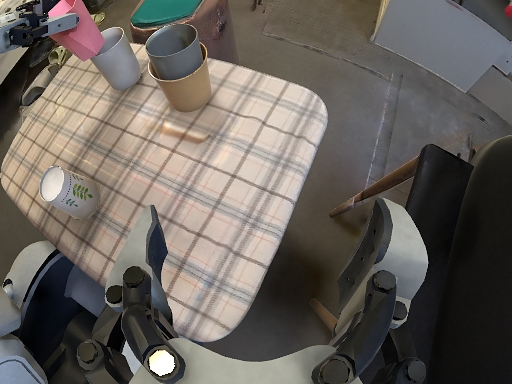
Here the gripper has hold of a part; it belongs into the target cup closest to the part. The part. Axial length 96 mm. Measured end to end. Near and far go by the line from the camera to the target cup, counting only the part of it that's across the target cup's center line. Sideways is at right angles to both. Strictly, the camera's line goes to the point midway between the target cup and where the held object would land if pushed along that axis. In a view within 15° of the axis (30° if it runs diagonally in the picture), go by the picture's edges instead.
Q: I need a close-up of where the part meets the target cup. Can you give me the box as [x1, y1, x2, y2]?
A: [30, 0, 160, 130]
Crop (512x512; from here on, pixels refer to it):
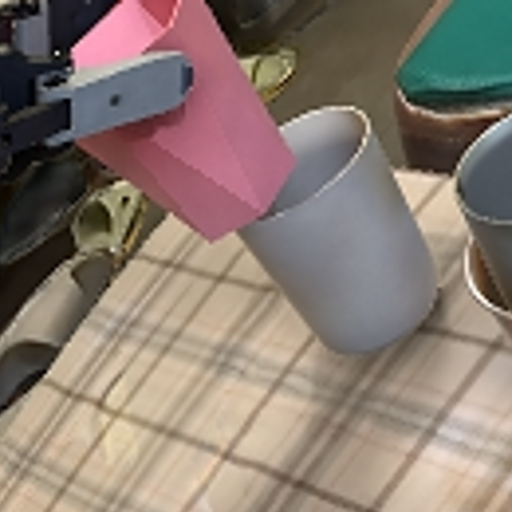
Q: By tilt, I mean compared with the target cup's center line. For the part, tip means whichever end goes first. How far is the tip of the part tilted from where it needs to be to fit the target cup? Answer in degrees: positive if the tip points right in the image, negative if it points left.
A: +6°
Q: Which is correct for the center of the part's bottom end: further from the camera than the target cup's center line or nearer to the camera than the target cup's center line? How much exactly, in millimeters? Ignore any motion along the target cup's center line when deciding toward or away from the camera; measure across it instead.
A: Unclear from this view: somewhere between 15 mm nearer and 0 mm. I'd look again from closer, or from another side.
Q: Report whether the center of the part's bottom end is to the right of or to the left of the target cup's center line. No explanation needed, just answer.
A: left
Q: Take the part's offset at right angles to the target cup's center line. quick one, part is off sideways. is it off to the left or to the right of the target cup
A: to the left
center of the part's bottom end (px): (243, 190)
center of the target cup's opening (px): (292, 162)
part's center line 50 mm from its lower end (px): (178, 117)
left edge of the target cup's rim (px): (223, 212)
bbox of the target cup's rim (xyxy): [221, 108, 366, 222]
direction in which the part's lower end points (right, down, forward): [0.08, 0.19, 0.98]
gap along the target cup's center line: 5 mm
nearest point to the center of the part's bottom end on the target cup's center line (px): (287, 155)
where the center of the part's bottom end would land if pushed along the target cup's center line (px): (248, 198)
